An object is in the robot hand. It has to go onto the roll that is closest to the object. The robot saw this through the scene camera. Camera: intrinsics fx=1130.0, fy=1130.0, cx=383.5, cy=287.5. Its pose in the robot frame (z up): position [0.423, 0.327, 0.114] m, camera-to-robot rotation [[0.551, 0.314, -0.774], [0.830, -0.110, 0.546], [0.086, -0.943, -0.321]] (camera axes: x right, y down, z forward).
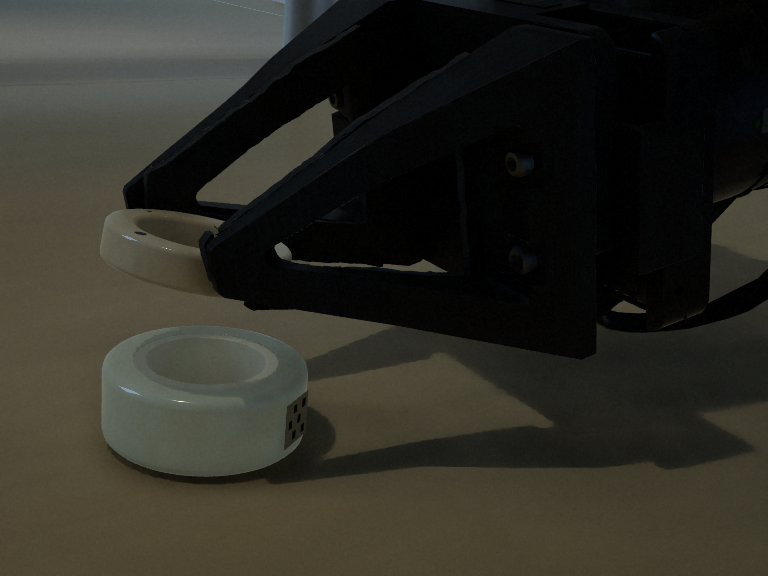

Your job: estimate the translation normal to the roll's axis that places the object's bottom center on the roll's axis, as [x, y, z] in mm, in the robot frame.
[-0.2, 3.9, 0.0]
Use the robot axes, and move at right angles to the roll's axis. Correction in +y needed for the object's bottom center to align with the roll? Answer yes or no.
yes
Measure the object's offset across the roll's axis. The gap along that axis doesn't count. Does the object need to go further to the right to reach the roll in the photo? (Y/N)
Y
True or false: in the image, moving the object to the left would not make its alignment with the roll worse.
False
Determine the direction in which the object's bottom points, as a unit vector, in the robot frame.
[0.00, -0.17, -0.98]
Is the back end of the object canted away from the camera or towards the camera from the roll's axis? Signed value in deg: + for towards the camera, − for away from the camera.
-4.4
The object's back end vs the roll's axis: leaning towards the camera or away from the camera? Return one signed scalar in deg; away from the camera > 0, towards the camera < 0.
4.4
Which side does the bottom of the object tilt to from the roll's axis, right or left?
left
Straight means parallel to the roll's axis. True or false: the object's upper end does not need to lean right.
true
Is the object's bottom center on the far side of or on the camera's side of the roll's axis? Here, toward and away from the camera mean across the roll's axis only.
camera's side
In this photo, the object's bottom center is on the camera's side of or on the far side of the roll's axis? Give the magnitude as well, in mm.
1.8 mm to the camera's side
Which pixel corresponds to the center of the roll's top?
(206, 359)
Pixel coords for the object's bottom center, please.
(193, 271)
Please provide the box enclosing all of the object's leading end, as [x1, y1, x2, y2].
[99, 243, 284, 300]
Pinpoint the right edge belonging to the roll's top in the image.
(307, 362)
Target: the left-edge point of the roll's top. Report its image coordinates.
(103, 357)
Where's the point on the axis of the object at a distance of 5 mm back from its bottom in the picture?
(198, 248)
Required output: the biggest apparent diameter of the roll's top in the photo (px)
204
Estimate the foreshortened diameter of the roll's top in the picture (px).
79
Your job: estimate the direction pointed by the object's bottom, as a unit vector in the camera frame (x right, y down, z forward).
[-0.23, 0.95, 0.22]
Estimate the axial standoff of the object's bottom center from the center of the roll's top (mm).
20.7
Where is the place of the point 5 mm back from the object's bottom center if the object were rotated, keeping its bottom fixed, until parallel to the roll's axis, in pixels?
(194, 248)
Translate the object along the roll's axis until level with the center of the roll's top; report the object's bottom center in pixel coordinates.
(190, 362)
